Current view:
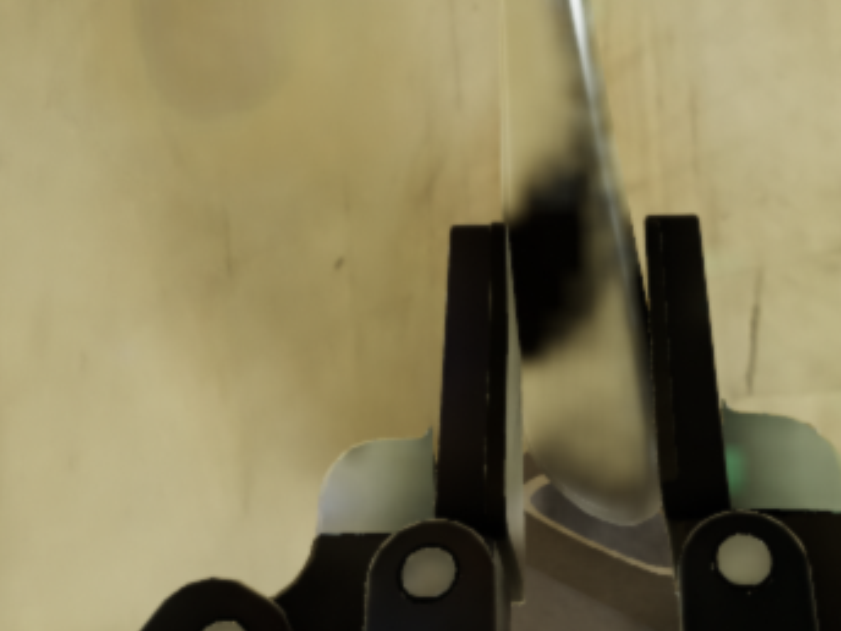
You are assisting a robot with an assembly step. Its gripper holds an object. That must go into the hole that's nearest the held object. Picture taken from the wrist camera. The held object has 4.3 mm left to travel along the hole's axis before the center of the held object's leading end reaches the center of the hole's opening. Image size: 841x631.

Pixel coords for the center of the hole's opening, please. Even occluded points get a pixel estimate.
(614, 521)

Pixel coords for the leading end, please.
(596, 504)

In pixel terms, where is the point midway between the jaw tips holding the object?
(579, 270)

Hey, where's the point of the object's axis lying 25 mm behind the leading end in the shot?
(579, 359)

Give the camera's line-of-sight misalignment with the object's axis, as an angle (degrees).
42°

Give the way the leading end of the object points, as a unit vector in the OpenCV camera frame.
[0.09, 0.85, 0.52]

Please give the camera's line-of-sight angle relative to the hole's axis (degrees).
55°

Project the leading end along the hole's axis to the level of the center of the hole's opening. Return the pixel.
(599, 532)

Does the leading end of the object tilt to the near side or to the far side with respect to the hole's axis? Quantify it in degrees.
Far side, 14°

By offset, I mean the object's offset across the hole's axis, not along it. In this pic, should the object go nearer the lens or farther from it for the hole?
Farther

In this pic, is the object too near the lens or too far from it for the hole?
Too near
